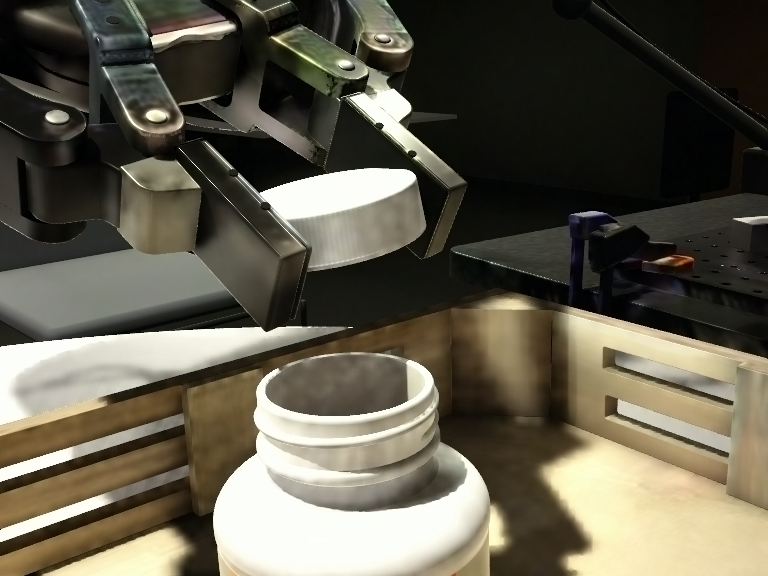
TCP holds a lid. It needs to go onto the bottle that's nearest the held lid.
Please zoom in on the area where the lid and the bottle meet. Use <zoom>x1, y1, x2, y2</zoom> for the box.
<zoom>110, 110, 520, 520</zoom>
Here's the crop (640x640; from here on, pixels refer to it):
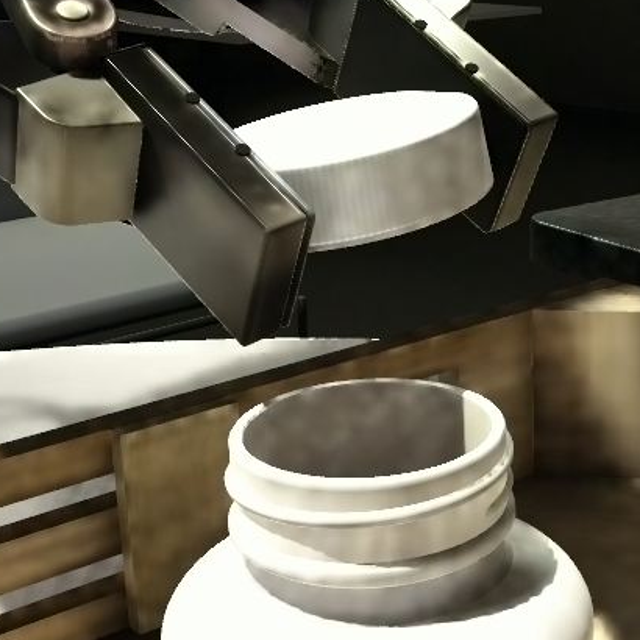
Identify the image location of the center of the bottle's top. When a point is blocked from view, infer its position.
(367, 424)
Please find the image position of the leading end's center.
(352, 205)
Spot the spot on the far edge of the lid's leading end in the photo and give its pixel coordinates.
(350, 171)
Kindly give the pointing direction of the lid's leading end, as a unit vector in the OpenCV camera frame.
[0.18, 0.93, 0.31]
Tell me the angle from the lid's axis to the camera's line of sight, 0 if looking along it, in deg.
75°
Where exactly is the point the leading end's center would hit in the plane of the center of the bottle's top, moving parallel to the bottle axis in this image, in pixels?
(359, 355)
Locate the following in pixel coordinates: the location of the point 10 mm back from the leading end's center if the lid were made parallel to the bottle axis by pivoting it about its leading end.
(348, 134)
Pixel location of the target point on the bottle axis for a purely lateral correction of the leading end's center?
(359, 253)
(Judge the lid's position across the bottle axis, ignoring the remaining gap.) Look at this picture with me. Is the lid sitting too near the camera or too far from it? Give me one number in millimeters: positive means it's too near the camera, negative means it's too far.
-26.8 mm
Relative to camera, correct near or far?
Near
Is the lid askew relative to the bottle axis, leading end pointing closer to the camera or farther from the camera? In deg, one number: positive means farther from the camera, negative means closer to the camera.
2
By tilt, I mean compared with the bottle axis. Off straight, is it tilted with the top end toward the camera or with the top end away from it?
Top toward
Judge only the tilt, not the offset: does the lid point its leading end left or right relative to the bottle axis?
right
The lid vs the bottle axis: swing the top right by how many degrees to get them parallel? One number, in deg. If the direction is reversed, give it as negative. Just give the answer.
9
